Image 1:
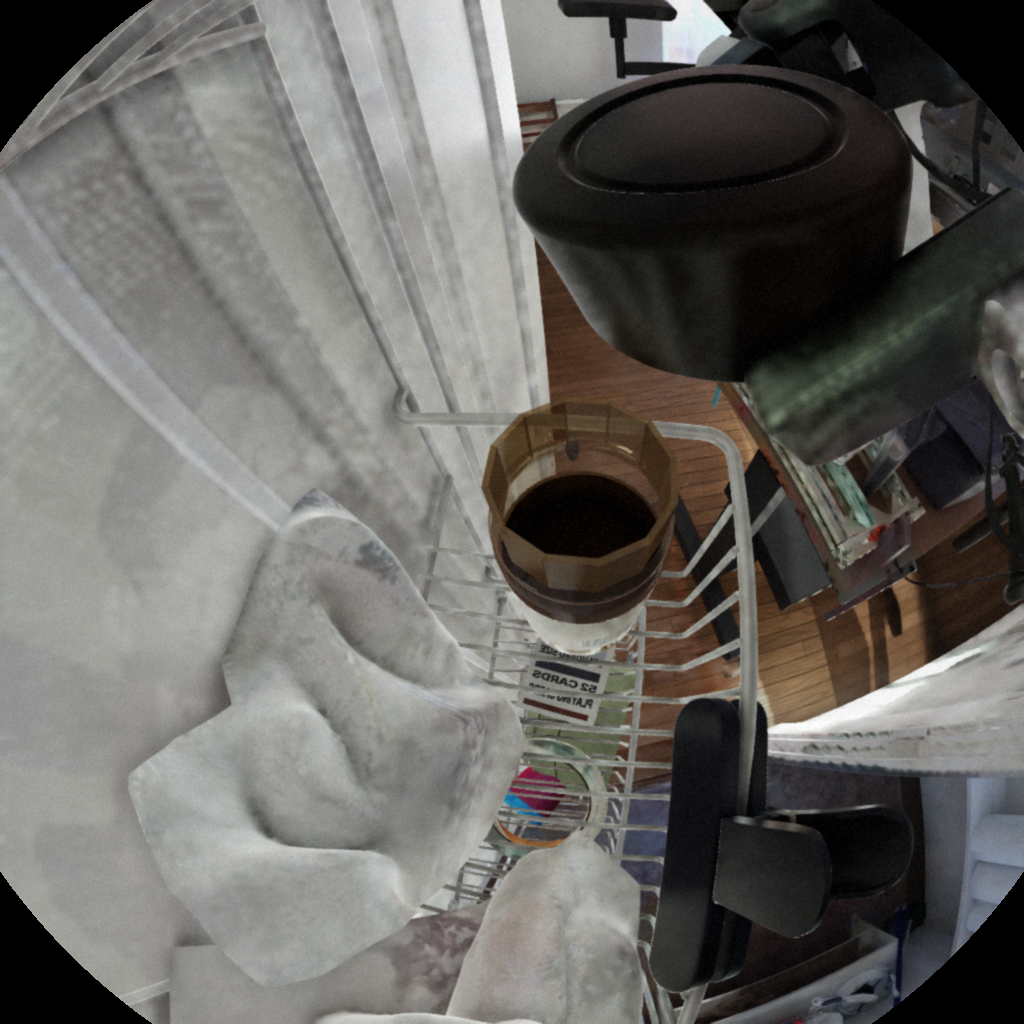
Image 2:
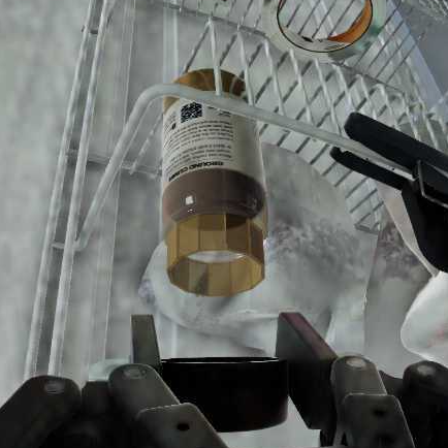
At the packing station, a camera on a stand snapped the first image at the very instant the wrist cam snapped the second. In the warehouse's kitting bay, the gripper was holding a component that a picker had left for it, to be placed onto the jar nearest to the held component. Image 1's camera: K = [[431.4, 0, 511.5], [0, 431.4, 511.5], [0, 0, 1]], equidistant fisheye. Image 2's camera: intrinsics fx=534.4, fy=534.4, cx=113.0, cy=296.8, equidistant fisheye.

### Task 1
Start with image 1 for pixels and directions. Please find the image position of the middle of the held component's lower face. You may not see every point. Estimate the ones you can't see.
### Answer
[729, 249]
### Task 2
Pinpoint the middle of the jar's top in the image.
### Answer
[581, 471]
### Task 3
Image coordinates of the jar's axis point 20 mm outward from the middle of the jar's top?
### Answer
[580, 401]
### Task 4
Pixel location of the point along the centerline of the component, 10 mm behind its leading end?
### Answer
[715, 187]
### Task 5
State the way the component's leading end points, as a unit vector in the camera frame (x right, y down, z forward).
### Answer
[0.49, 0.29, 0.82]
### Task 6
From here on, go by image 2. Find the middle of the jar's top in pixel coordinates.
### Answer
[216, 274]
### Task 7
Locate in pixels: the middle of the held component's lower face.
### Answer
[218, 359]
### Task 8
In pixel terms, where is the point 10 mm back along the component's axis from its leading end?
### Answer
[218, 391]
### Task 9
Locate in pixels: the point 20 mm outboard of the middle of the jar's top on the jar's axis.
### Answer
[217, 321]
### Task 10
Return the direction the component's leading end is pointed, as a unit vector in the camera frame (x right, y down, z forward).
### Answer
[0.00, -1.00, 0.08]
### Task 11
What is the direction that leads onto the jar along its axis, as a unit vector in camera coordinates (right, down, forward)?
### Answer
[0.07, -0.89, 0.45]
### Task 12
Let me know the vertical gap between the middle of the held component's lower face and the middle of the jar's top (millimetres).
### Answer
43.0
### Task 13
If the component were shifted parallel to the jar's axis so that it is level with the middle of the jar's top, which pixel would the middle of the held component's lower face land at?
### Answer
[216, 243]
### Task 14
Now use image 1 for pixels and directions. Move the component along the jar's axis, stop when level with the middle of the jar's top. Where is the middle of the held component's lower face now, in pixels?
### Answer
[682, 439]
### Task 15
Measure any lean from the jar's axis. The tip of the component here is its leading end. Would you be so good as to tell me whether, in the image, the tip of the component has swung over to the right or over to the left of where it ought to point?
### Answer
It has swung 19° over to the right.
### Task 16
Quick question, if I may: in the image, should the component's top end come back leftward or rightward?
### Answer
It should come back 19° rightward.
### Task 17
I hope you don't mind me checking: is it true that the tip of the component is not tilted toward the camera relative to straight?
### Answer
Yes
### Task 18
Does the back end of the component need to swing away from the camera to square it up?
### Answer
Yes
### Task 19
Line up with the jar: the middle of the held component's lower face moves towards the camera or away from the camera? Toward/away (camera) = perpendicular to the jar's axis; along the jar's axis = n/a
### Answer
Towards
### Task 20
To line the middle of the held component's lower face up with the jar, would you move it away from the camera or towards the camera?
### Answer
Towards
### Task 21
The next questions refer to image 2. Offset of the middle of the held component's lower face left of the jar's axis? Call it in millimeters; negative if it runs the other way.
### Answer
-0.3
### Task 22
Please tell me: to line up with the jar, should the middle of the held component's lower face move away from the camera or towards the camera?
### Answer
Away
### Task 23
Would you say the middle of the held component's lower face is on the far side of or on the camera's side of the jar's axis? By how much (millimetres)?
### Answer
22.2 mm to the camera's side
